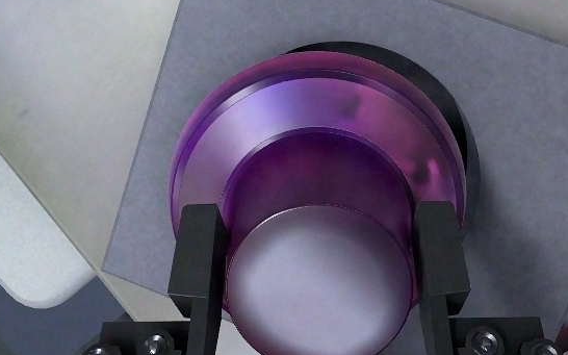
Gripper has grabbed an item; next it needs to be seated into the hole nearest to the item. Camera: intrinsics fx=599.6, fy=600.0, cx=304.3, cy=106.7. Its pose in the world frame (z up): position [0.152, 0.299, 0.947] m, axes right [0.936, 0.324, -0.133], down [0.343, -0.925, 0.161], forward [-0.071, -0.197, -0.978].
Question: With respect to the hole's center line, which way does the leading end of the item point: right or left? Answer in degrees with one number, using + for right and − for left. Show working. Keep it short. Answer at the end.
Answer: Leading end at [316, 199]
30 mm back along its center line: [318, 251]
If it were straight, that would be at [300, 241]
The difference has a component of 19.4 px right
At about 4.61 px/mm, that's 19.4 / 4.61 = 4.2 mm
Its rear end leans asin(4.2 / 30) = 8° that way, so its leading end points left
Final answer: -8
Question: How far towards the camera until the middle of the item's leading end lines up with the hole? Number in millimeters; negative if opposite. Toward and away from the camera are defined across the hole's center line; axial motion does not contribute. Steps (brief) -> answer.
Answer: Leading end at [316, 199], hole at [339, 178]
Gap along the axis ≈ 18.1 mm
Pushed straight in, it lands at [323, 179]
Its miss has a component of 6.8 px away from the camera
Scale that way ≈ 3.26 px/mm
Offset = 6.8 / 3.26 = 2.1 mm
Final answer: 2.1
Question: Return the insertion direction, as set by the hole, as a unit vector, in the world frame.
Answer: [0.00, 0.00, -1.00]
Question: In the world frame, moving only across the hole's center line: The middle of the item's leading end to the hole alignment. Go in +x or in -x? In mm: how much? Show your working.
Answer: Move right ≈ 4.4 mm, along [1.00, 0.04, 0.00]
Move away from the camera ≈ -2.1 mm, along [0.04, -1.00, 0.00]
x: 4.4 × 1.0 + -2.1 × 0.04 = 4.3 mm
Final answer: 4.3 mm +x
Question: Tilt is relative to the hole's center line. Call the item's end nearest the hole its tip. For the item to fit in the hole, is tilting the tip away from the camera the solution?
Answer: Yes
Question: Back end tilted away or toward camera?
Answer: away
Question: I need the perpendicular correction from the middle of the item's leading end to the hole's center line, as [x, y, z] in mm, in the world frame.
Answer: [4.3, 2.3, 0.0]
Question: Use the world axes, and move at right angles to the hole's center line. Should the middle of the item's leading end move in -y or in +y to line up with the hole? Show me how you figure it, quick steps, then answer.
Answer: Move right ≈ 4.4 mm, along [1.00, 0.04, 0.00]
Move away from the camera ≈ -2.1 mm, along [0.04, -1.00, 0.00]
y: 4.4 × 0.04 + -2.1 × -1.0 = 2.3 mm
Final answer: +y
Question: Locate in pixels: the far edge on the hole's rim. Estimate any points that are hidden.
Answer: [301, 297]
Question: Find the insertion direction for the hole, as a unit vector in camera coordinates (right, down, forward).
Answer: [0.13, -0.16, 0.98]
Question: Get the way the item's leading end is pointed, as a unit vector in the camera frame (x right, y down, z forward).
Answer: [0.01, -0.24, 0.97]
